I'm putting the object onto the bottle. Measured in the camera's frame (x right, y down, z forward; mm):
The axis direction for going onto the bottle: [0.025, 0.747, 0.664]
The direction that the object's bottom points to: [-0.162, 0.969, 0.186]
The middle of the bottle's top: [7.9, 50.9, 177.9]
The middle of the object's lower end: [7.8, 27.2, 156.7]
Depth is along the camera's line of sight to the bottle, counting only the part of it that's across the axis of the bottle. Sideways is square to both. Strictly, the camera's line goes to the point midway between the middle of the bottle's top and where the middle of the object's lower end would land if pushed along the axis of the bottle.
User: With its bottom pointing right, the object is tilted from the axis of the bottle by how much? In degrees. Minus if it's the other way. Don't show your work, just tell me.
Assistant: -9

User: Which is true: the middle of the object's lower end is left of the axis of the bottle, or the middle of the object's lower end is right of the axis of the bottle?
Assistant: right

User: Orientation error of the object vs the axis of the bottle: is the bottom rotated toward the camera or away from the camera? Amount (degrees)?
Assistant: toward, 31°
